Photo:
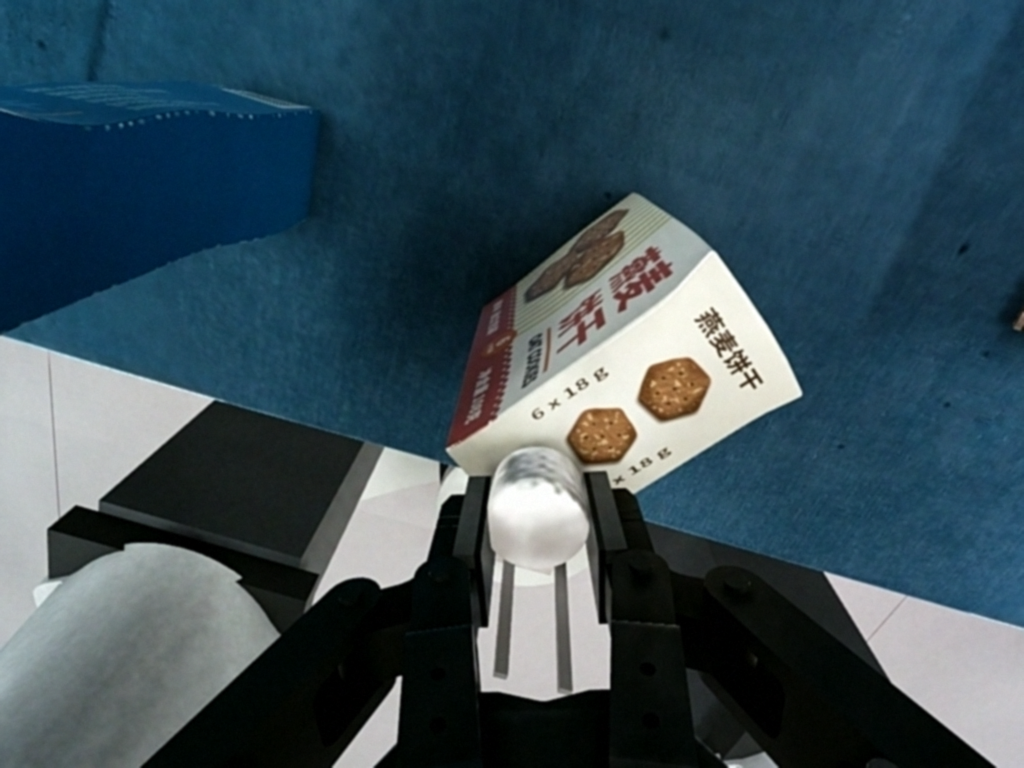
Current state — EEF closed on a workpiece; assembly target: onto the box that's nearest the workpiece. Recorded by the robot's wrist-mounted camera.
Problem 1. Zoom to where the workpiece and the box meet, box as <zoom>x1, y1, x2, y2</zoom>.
<zoom>360, 210, 750, 600</zoom>
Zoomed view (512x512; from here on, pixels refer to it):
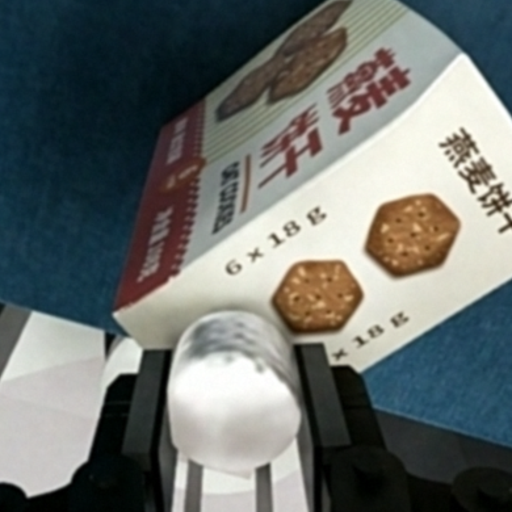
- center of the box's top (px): (292, 315)
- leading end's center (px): (232, 357)
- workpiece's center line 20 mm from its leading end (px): (230, 416)
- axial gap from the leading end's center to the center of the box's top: 6.8 mm
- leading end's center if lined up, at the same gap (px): (294, 332)
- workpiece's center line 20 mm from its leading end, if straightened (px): (231, 415)
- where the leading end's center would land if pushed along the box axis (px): (233, 340)

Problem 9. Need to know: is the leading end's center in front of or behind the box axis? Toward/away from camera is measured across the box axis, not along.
behind

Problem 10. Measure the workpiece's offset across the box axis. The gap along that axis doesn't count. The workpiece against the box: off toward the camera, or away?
away

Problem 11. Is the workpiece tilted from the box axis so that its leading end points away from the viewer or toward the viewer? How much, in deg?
0°
